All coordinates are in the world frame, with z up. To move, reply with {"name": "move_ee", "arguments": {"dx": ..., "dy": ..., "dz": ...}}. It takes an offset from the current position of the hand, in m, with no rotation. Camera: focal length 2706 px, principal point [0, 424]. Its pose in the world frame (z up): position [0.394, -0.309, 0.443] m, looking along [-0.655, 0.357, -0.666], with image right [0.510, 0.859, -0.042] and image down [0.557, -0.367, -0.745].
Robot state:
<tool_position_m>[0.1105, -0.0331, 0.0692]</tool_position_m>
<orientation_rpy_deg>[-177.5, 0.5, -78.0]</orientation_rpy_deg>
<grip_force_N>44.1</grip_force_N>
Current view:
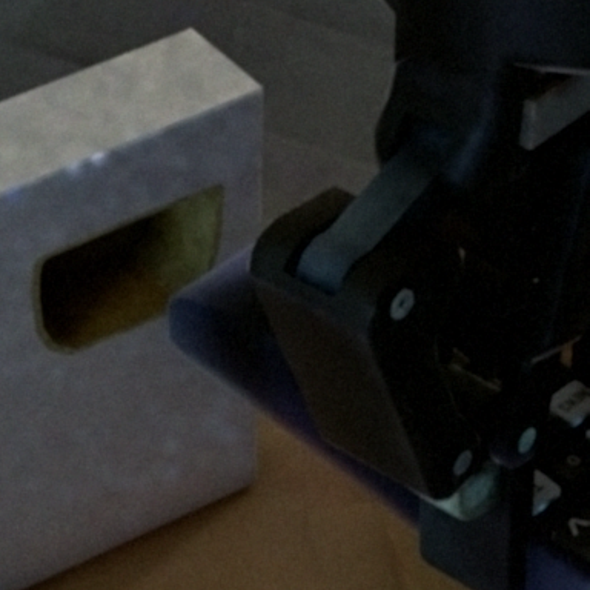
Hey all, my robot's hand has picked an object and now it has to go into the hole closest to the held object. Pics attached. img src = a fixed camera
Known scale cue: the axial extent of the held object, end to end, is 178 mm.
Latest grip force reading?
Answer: 44.1 N
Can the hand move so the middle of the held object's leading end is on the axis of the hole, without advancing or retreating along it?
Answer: {"name": "move_ee", "arguments": {"dx": 0.0000, "dy": -0.0156, "dz": -0.0051}}
